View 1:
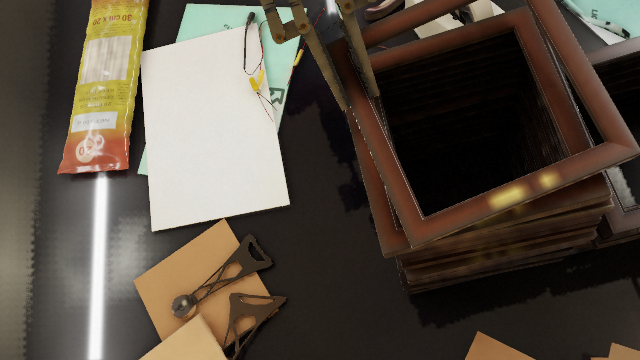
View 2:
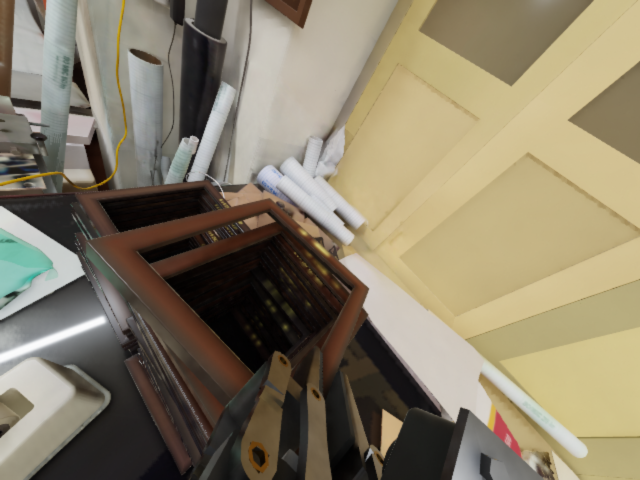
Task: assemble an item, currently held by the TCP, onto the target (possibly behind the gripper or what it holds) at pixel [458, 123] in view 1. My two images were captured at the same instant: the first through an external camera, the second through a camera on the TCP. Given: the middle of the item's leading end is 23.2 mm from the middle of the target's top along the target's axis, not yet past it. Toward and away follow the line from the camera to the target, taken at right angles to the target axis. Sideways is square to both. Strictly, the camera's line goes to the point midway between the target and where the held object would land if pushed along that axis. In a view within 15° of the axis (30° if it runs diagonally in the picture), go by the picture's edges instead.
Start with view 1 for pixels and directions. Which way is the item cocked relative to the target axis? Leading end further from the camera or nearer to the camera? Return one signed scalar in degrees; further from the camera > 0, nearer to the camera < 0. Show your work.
Leading end at (470, 101)
10 mm back along its center line: (471, 96)
If it were straight, that would be at (470, 95)
The difference has a component of 1.5 px nearer to the camera
At about 1.15 px/mm, that's 1.5 / 1.15 = 1.3 mm
Its top leans asin(1.3 / 10) = 7° that way, so its leading end points further from the camera
Final answer: 7
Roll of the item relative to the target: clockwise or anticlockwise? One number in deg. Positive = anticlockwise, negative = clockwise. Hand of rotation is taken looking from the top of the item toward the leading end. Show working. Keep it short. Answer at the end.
Across its leading end, its midline runs from (367, 146) to (576, 55)
Matched to the target, that would run from (362, 132) to (583, 68)
So it's rolled about 8° anticlockwise
Final answer: 8
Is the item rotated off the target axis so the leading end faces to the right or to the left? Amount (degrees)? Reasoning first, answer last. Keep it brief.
Leading end at (470, 101)
10 mm back along its center line: (471, 96)
If it were straight, that would be at (470, 95)
The difference has a component of 0.8 px to the right
At about 1.34 px/mm, that's 0.8 / 1.34 = 0.6 mm
Its top leans asin(0.6 / 10) = 3° that way, so its leading end points to the left
Final answer: left, 3 degrees
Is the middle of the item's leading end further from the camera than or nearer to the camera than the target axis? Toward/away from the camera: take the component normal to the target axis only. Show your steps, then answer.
View 1: leading end at (470, 101), target at (458, 123)
View 2: leading end at (271, 282), target at (273, 298)
Let g be the gap along the axis, d the offset away from view 1's camera, and s the offset to the right in view 1
s ≈ 8.5 mm
In view 1 it looks 17.0 mm out along the axis: 0.43 g + 0.9 d - 0.02 s = 17.0
In view 2 it looks 10.8 mm out along the axis: 0.52 g - 0.7 d + 0.49 s = 10.8
Solving: g = 23.4 mm, d = 7.9 mm
Final answer: further
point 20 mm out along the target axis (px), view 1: (458, 112)
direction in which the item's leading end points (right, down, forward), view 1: [0.18, 0.22, 0.96]
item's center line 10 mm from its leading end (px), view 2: (275, 275)
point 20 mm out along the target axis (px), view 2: (280, 289)
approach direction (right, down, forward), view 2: [-0.47, 0.62, 0.63]
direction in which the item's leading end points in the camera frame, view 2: [-0.54, 0.67, 0.51]
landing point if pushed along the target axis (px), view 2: (263, 293)
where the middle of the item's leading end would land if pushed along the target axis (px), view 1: (469, 114)
